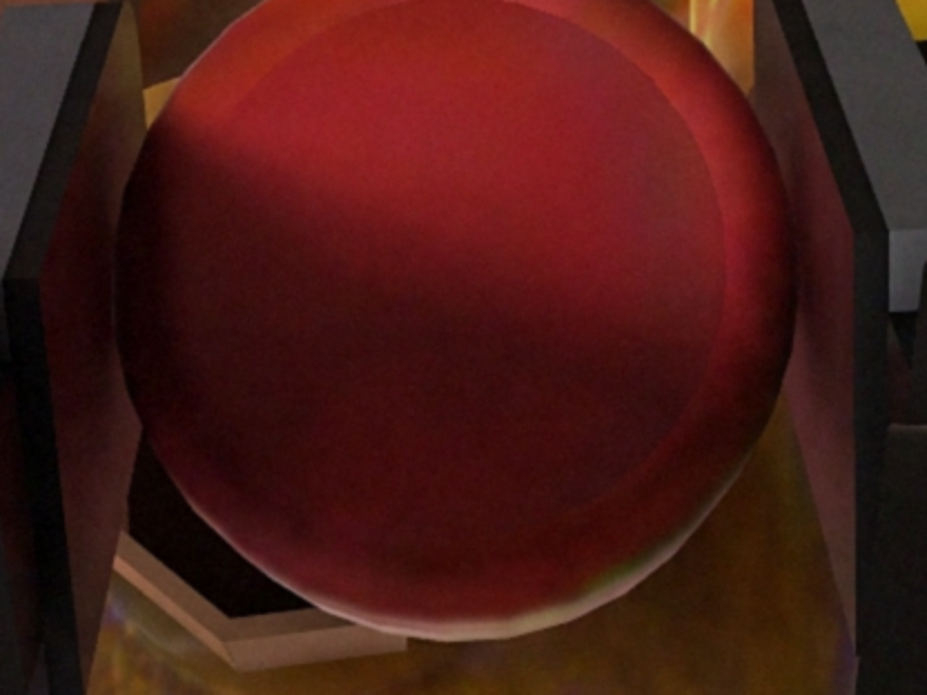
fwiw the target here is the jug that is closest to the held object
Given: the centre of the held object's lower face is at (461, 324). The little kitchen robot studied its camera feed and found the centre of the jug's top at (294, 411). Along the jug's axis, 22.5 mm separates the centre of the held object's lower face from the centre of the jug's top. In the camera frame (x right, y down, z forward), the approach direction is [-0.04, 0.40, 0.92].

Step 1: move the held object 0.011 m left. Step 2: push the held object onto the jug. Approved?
No. Tilt the held object's back end 5 degrees up in the image, pivoting on its bottom. Then make that move, and push it straight on.
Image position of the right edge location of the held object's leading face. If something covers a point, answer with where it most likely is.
(766, 326)
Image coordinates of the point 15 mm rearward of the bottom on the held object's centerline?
(459, 282)
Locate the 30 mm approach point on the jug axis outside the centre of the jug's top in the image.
(266, 301)
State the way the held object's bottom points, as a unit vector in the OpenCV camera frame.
[-0.02, 0.32, 0.95]
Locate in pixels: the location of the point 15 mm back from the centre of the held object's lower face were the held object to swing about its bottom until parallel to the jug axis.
(463, 259)
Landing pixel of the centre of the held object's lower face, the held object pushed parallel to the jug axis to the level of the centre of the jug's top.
(460, 404)
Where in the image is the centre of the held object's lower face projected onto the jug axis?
(274, 332)
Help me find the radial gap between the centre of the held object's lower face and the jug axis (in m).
0.011
